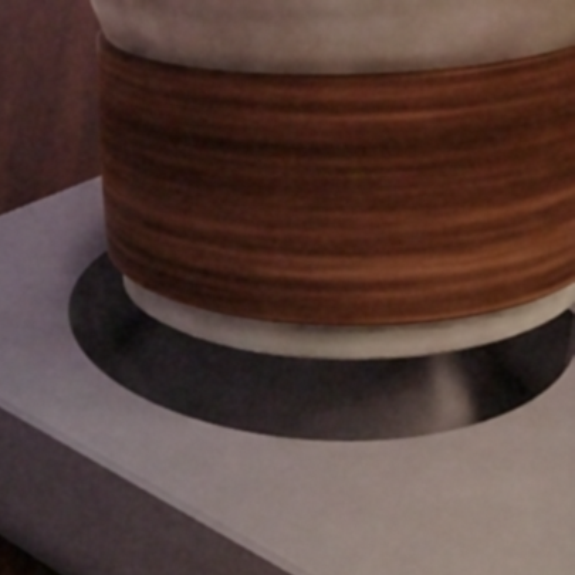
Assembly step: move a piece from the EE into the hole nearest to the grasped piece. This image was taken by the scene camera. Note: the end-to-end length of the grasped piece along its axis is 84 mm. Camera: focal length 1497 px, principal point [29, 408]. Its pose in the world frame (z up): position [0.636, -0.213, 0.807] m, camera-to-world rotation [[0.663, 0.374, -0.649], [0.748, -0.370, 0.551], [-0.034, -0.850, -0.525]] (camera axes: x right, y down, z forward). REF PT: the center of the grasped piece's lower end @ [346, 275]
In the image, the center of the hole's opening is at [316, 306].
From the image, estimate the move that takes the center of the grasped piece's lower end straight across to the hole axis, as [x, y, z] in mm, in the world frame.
[-1.4, -4.6, 0.0]
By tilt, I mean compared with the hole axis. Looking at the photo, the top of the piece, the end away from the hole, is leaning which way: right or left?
left
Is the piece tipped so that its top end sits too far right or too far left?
left
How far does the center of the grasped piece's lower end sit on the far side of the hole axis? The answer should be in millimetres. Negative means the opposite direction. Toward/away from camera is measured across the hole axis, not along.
2.9
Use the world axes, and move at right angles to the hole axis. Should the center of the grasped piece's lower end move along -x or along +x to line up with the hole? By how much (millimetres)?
1.4 mm -x
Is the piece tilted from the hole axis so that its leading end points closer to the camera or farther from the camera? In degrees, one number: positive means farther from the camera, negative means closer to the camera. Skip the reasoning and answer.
-6
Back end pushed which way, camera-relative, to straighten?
Toward the camera.
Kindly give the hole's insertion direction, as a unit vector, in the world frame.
[0.00, 0.00, -1.00]
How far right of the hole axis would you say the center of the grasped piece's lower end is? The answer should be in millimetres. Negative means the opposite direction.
3.9
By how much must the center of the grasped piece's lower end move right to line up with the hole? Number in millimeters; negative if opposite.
-3.9
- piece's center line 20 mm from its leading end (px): [349, 140]
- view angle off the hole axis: 62 degrees
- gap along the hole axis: 3.8 mm
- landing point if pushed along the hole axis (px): [344, 298]
